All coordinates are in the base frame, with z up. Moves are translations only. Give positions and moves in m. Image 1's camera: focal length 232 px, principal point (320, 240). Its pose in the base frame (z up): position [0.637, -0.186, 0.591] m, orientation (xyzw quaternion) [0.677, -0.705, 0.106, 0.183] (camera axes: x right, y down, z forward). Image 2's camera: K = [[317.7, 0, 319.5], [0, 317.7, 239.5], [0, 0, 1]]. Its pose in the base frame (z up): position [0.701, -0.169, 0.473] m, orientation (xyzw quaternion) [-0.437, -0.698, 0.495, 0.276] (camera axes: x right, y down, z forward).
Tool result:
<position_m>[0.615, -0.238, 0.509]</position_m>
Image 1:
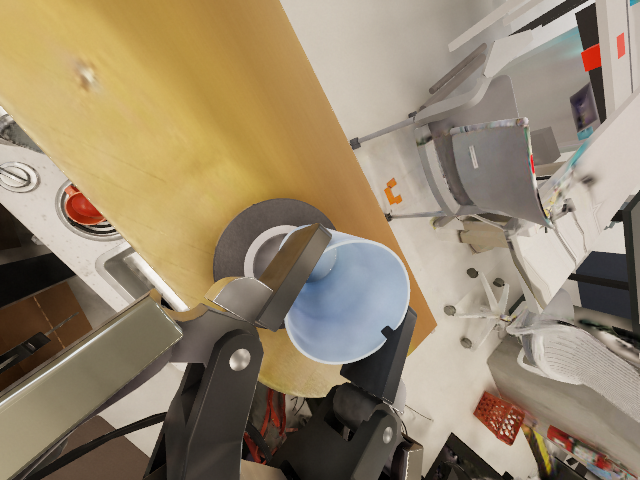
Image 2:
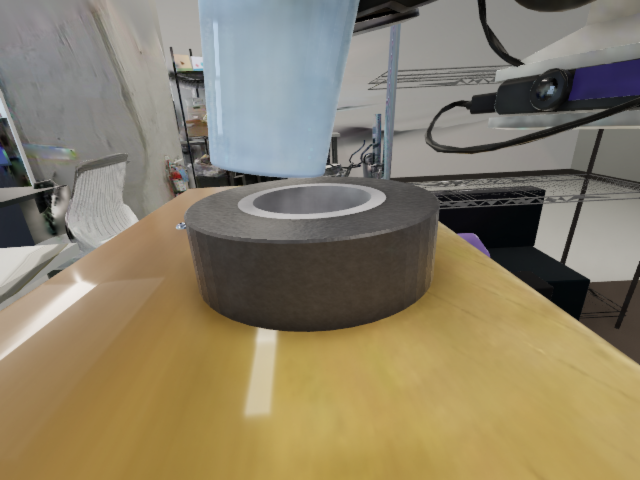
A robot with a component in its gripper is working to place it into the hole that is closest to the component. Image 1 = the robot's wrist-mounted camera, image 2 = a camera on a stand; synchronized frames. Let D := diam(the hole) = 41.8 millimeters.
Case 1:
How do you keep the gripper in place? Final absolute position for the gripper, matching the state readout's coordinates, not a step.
[0.615, -0.238, 0.509]

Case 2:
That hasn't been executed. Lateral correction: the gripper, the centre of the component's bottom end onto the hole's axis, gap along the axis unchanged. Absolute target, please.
[0.607, -0.226, 0.509]
